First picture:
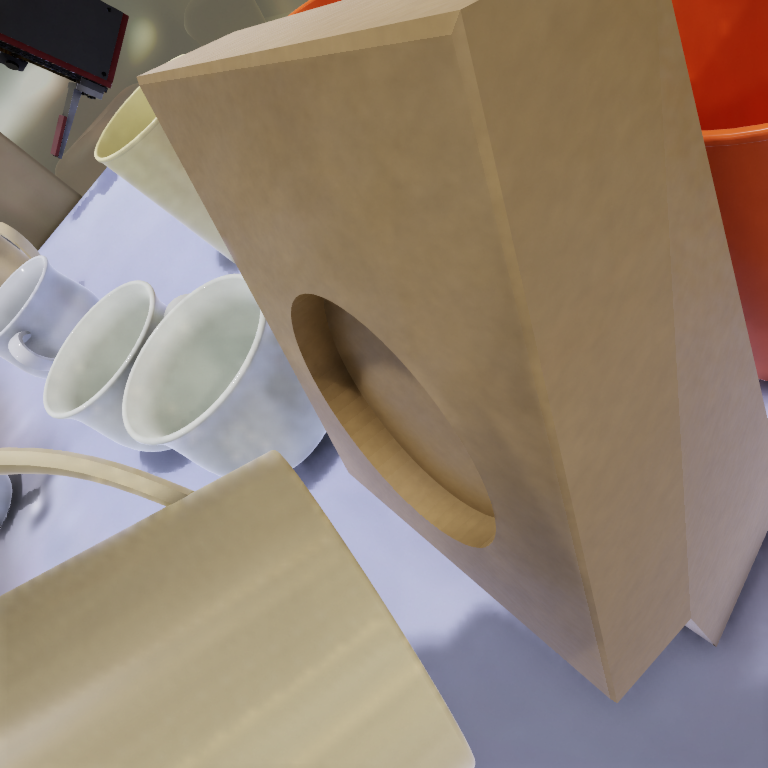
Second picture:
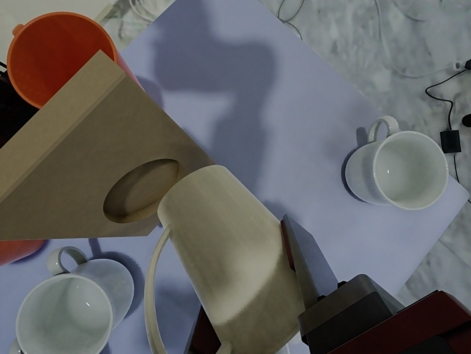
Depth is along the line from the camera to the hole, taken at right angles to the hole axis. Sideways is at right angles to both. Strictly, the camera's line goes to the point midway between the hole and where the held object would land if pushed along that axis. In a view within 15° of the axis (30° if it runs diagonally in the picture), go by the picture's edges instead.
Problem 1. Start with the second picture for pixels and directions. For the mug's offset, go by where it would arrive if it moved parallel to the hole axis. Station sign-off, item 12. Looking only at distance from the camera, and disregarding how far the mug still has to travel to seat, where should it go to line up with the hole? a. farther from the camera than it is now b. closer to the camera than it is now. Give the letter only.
b
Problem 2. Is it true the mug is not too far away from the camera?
No
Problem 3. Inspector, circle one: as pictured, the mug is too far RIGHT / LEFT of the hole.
Right
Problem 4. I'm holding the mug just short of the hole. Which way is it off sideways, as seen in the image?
Right.
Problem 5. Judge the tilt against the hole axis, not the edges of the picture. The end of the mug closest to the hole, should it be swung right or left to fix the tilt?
It should be swung left.
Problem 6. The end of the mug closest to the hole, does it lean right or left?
It leans right.
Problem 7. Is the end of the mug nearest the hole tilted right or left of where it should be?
right
